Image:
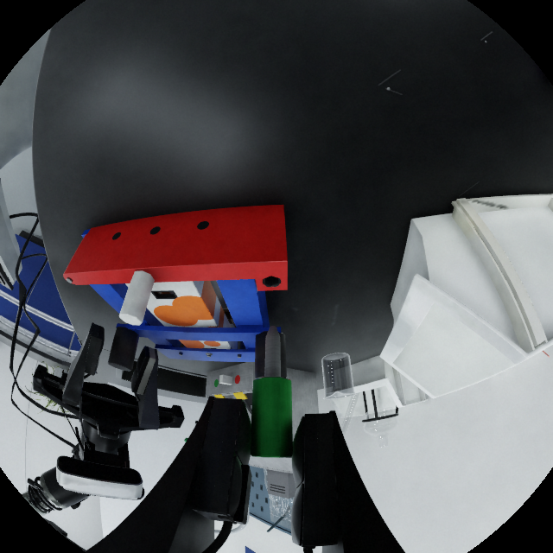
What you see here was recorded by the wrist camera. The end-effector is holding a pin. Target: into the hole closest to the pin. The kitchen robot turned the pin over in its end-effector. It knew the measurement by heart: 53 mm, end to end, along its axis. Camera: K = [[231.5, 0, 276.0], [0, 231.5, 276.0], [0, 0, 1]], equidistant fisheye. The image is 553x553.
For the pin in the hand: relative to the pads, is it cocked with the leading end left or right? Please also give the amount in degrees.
0°

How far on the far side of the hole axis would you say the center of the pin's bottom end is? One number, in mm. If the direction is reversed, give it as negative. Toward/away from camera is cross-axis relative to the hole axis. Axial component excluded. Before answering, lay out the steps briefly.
Leading end at [273, 327], hole at [271, 282]
Gap along the axis ≈ 26.6 mm
Pushed straight in, it lands at [272, 276]
Its miss has a component of 5.4 px toward the camera
Scale that way ≈ 1.17 px/mm
Offset = 5.4 / 1.17 = 4.6 mm
Final answer: -4.6

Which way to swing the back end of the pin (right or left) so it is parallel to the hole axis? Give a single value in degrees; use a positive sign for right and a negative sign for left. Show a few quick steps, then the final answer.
Leading end at [273, 327]
50 mm back along its center line: [271, 449]
If it were straight, that would be at [275, 448]
The difference has a component of 3.2 px left
At about 2.85 px/mm, that's 3.2 / 2.85 = 1.1 mm
Its back end leans asin(1.1 / 50) = 1° that way, so its leading end points right
Final answer: 1

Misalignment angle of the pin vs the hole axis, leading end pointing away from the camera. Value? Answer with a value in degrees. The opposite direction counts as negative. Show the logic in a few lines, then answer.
If it were straight, the pin would be seen about 66° from end-on
It's seen about 60° from end-on
Its back end leans 66 - 60 = 6° toward the camera, so its leading end points away from the camera
Final answer: 6
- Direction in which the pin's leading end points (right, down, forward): [0.00, -0.74, 0.67]
